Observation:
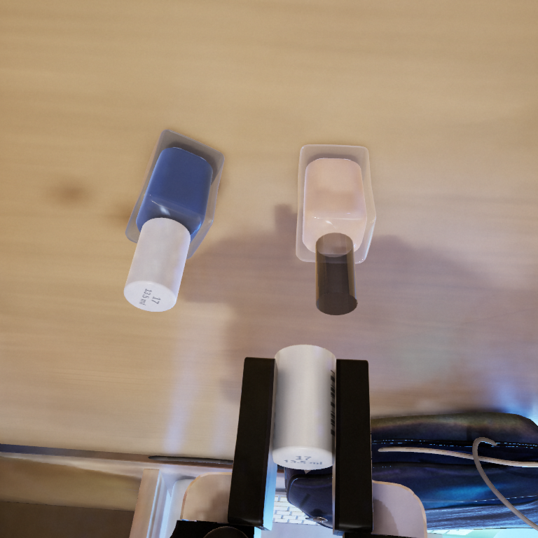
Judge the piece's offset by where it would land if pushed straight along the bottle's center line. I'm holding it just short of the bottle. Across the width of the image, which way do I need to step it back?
To the right.

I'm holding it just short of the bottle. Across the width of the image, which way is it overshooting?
To the left.

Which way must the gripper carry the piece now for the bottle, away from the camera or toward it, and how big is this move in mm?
Away from the camera, 5 mm.
